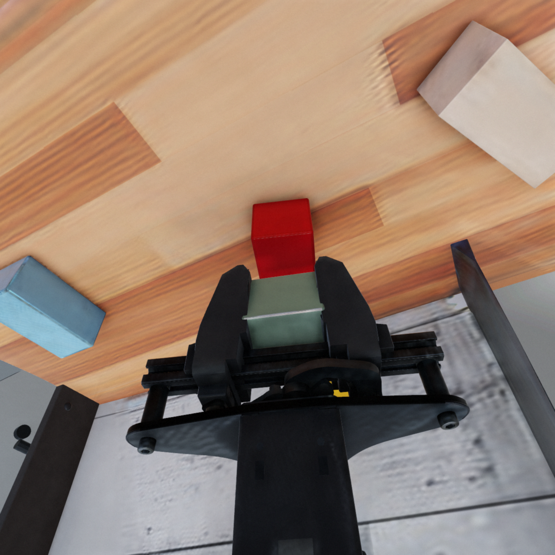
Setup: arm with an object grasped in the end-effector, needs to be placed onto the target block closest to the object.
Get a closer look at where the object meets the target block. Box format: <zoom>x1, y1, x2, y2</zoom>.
<zoom>210, 170, 440, 400</zoom>
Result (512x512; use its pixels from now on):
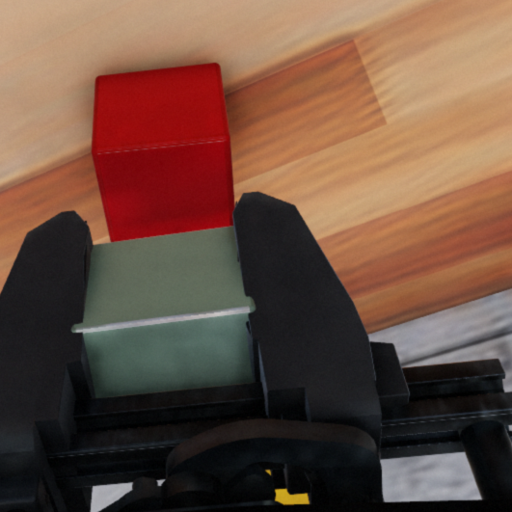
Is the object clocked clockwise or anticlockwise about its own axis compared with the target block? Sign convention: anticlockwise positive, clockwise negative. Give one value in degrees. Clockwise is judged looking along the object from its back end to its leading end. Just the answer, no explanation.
1.6
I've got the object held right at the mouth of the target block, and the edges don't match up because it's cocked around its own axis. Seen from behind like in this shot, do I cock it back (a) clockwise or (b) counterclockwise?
a
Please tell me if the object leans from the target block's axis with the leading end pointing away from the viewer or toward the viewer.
away
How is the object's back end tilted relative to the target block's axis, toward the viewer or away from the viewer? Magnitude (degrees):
toward, 16.2°
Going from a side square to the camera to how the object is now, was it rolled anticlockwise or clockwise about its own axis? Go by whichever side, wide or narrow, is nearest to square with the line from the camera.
anticlockwise
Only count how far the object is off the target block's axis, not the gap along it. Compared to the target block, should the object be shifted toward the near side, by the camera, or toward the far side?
Toward the far side, 2.0 mm.
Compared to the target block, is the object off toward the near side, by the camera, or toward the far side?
Toward the near side, 2.0 mm.
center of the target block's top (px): [167, 196]
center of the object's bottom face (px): [171, 299]
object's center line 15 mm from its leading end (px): [173, 344]
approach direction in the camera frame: [-0.02, -0.70, 0.71]
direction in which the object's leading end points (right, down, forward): [0.00, -0.48, 0.88]
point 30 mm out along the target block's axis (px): [172, 296]
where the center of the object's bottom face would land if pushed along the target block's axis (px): [166, 189]
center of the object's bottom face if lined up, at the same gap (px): [173, 306]
